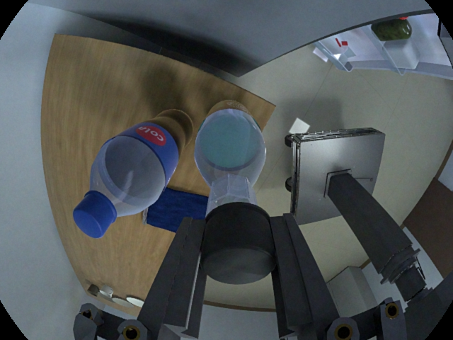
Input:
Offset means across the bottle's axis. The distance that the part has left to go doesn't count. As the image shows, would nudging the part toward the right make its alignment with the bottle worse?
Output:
Yes

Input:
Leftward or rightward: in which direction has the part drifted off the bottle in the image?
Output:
Rightward

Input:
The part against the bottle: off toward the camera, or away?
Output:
away

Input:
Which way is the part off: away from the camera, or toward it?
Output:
away

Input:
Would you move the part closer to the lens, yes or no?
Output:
Yes
